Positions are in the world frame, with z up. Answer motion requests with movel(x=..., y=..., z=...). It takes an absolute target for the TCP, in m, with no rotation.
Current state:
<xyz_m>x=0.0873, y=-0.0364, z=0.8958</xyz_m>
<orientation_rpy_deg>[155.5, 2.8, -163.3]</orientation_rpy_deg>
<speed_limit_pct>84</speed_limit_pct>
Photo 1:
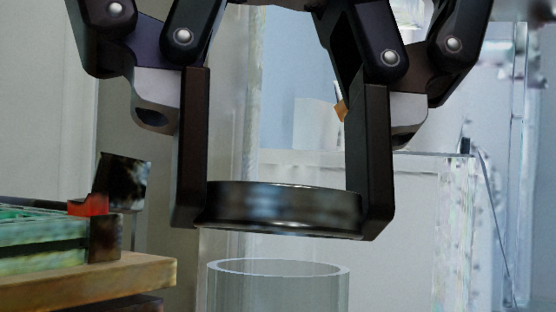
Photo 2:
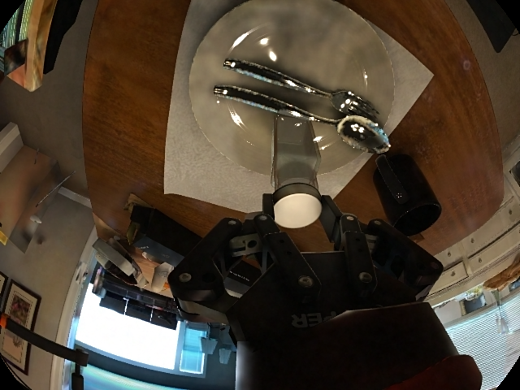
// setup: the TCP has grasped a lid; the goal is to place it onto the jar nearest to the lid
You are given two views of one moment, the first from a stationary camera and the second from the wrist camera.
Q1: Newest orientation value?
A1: [155.5, 2.8, -163.3]
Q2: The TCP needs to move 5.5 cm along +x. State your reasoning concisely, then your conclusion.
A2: Now at x=0.0873, y=-0.0364, z=0.8958
Move by x=0.0550, y=0.0000, z=0.0000
x: 0.0873 + 0.0550 = 0.1423
y: -0.0364 + 0.0000 = -0.0364
z: 0.8958 + 0.0000 = 0.8958
So: movel(x=0.1423, y=-0.0364, z=0.8958)
